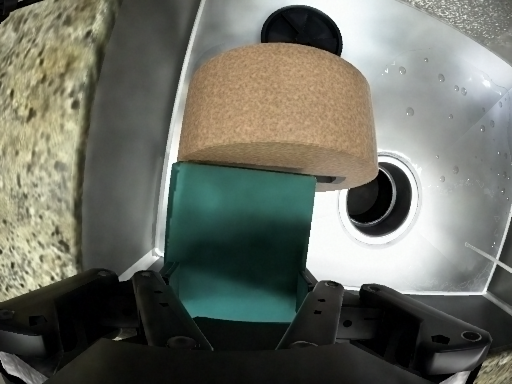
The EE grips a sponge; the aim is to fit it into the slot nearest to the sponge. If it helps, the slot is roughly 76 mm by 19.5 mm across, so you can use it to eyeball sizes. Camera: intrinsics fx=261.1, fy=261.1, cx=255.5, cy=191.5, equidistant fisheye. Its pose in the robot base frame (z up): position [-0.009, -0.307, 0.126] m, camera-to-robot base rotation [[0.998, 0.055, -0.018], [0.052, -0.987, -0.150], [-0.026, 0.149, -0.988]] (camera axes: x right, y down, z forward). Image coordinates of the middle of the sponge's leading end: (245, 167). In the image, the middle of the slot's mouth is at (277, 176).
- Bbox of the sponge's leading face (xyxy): [176, 159, 315, 175]
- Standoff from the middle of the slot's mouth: 2.9 mm
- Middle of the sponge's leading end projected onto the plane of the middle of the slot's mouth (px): (246, 162)
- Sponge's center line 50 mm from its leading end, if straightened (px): (239, 264)
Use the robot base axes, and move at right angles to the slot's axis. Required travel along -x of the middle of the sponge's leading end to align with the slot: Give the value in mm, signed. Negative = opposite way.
-18.4
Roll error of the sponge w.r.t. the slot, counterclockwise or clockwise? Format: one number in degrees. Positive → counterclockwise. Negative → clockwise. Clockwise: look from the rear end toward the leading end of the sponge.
-1
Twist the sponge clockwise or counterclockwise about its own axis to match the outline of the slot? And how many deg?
Counterclockwise, 1°
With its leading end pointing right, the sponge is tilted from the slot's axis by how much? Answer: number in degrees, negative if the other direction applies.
3
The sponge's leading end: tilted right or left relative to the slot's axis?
Right
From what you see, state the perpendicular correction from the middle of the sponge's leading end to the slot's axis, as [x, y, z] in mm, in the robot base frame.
[18.4, -9.1, -28.0]
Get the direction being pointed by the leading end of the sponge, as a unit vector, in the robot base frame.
[0.05, 0.99, -0.16]
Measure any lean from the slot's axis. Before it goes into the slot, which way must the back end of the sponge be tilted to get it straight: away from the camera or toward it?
The back end must be tilted 9° toward the camera.
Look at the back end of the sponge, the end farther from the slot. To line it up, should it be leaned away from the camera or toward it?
Toward it
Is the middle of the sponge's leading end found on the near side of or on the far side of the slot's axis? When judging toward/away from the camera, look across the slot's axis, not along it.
Near side
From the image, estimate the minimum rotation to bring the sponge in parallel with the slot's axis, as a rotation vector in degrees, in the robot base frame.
[-9, 1, 3]
